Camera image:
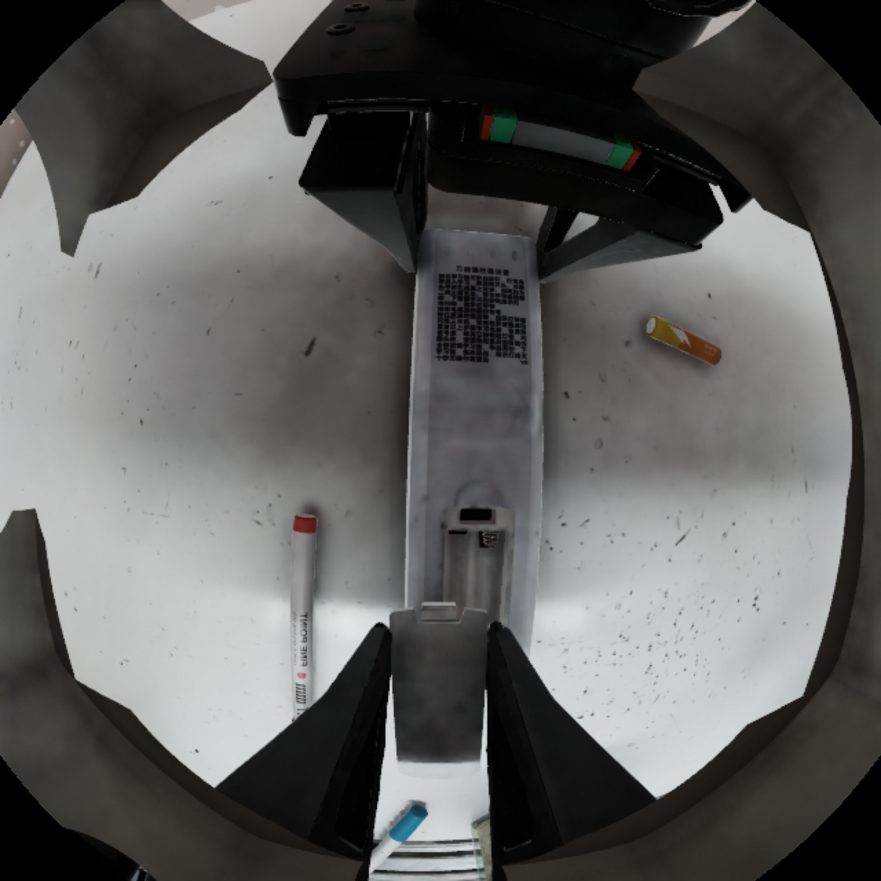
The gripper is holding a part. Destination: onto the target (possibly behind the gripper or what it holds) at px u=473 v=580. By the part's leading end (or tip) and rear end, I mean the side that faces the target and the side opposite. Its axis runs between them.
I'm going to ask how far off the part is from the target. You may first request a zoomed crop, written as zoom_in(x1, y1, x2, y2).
zoom_in(190, 290, 630, 730)
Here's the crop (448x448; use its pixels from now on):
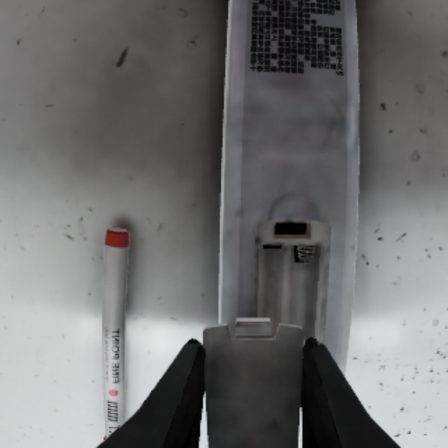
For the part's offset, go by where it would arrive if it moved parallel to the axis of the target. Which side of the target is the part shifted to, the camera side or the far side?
The camera side, 6 mm.
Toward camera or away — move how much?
6 mm away from the camera.
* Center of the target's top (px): (288, 295)
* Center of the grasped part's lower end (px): (252, 320)
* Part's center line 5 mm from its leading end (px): (252, 326)
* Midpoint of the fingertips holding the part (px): (253, 360)
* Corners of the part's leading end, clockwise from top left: (236, 316), (269, 316), (269, 323), (236, 323)
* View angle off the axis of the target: 21°
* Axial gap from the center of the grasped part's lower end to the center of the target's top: 25 mm
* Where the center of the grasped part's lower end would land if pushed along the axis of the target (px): (248, 291)
